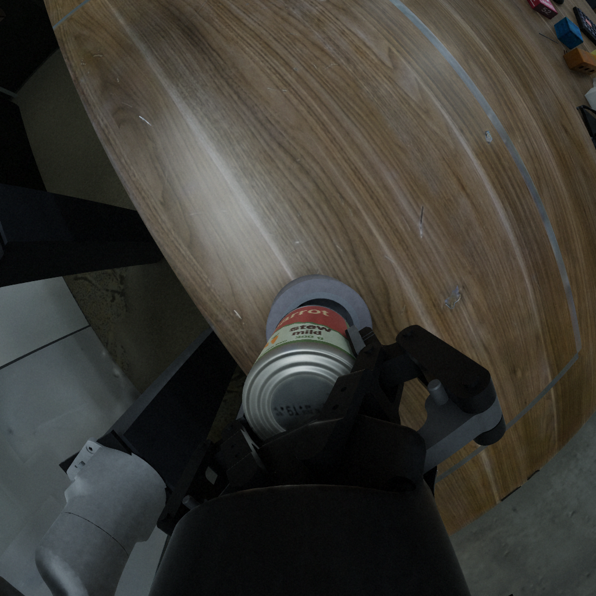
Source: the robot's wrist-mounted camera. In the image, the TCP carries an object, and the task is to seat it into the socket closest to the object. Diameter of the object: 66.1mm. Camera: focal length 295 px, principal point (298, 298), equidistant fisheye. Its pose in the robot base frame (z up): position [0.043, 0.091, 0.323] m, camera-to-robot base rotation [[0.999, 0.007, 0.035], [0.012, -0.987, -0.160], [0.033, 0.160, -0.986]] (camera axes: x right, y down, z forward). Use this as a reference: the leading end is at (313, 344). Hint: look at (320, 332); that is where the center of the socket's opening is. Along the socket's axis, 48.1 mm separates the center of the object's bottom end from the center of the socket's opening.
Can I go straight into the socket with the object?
Not yet. Swing the object's back end 6° right and 3° away from the camera, pivoting on its leading end. Move the object 8.9 mm right and 6.9 mm away from the camera. Then push it straight in.
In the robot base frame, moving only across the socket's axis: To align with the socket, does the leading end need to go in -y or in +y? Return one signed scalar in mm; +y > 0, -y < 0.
-3.7
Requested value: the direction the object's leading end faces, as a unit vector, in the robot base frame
[0.12, -0.01, -0.99]
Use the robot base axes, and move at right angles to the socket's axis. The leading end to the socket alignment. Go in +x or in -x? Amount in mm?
+x, 10.7 mm
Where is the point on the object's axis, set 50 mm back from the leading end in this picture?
(310, 368)
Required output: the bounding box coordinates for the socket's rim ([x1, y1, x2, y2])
[285, 298, 354, 365]
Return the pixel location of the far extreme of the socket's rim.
(330, 363)
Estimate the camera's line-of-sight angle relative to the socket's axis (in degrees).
17°
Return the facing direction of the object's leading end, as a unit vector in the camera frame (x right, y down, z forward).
[0.08, -0.15, 0.99]
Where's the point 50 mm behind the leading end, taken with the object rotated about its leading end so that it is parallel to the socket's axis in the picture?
(320, 369)
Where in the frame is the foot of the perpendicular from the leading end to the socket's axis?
(326, 349)
